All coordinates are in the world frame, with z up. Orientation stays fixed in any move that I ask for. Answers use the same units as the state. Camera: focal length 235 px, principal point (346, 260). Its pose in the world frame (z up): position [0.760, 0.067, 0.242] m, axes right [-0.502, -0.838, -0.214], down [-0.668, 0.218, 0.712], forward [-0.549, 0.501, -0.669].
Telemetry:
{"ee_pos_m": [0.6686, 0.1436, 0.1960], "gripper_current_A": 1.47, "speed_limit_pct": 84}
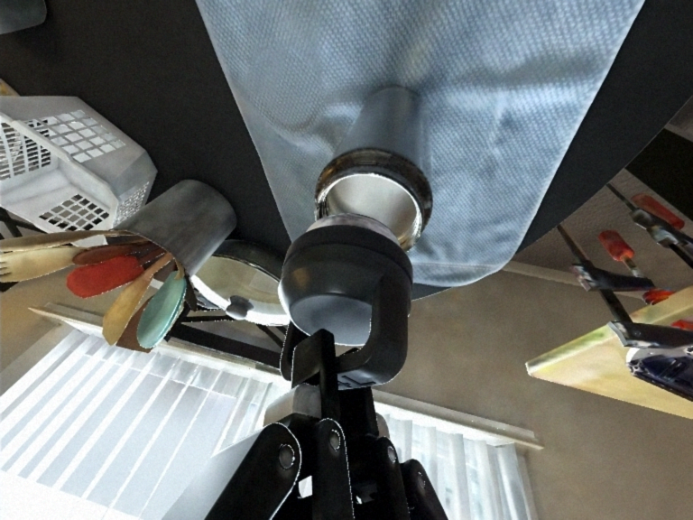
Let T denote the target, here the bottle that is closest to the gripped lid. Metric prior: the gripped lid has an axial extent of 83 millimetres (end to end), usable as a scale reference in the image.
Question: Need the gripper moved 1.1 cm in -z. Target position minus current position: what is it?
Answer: [0.0000, 0.0000, -0.0110]
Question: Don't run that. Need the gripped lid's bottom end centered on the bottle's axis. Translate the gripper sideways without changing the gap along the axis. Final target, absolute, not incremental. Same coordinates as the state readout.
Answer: [0.6776, 0.1297, 0.1960]
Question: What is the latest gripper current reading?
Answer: 1.47 A
